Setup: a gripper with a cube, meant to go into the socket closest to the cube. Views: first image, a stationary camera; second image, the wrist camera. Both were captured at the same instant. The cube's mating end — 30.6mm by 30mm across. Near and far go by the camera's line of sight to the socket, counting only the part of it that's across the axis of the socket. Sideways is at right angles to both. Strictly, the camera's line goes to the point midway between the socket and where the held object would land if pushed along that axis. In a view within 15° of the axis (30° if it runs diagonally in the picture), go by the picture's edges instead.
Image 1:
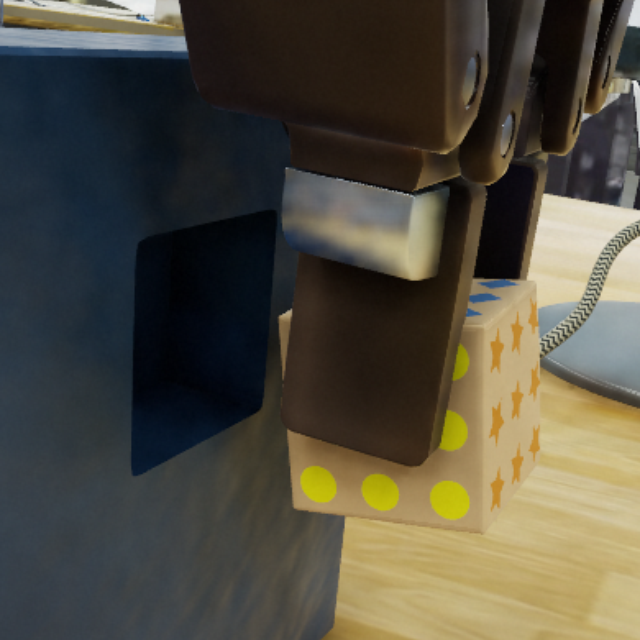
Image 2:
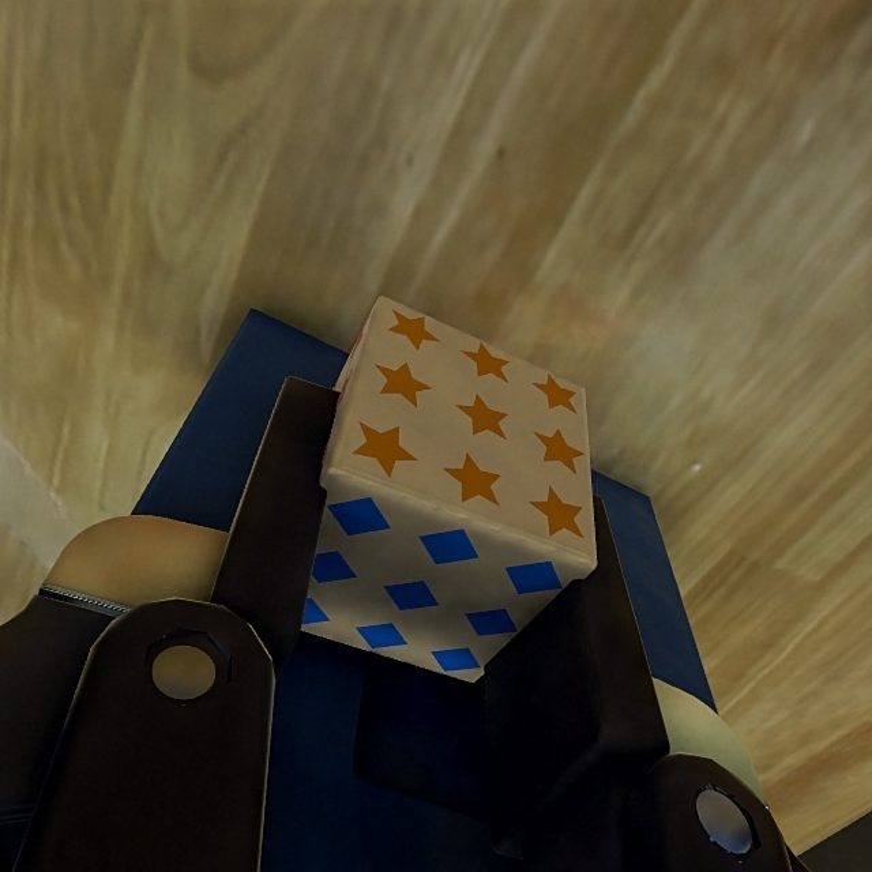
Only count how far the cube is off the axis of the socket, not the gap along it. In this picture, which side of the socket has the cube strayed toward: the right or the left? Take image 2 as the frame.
It has strayed toward the left.
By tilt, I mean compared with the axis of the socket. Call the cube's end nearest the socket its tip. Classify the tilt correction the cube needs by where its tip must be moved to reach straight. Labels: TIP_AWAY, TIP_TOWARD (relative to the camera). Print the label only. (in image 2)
TIP_TOWARD
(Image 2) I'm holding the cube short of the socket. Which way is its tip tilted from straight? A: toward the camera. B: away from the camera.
B
